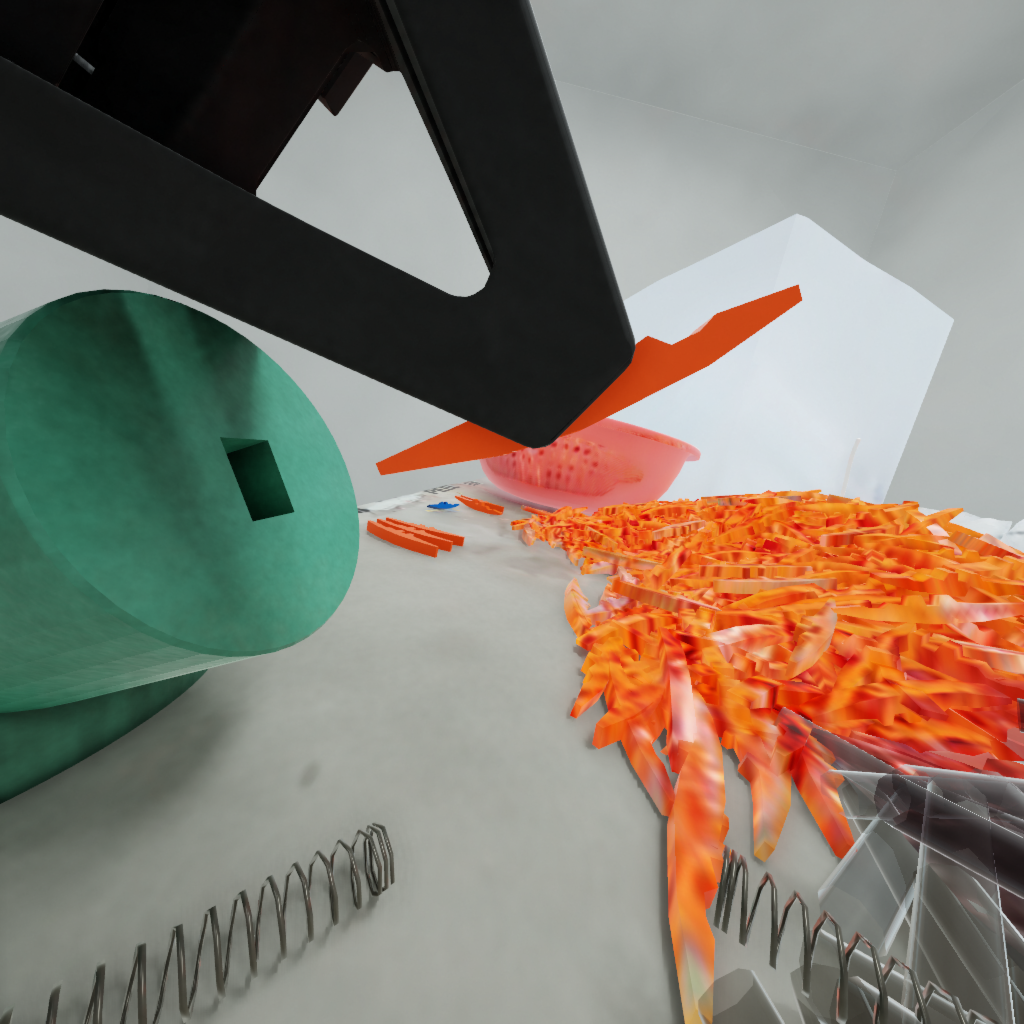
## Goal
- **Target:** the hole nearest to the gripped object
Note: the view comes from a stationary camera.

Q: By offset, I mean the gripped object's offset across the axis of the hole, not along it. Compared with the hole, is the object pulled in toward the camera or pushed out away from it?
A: Pulled in
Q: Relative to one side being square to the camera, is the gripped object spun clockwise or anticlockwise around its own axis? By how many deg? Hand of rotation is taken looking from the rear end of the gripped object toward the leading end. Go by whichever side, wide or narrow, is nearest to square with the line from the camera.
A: 7 deg clockwise
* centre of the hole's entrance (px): (260, 478)
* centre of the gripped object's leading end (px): (388, 469)
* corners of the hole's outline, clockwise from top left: (219, 437), (267, 440), (294, 512), (252, 521)
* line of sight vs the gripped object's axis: 67 deg
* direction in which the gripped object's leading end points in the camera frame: [-0.92, 0.37, 0.13]
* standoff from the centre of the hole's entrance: 20.9 mm
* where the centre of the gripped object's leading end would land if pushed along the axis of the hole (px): (242, 513)
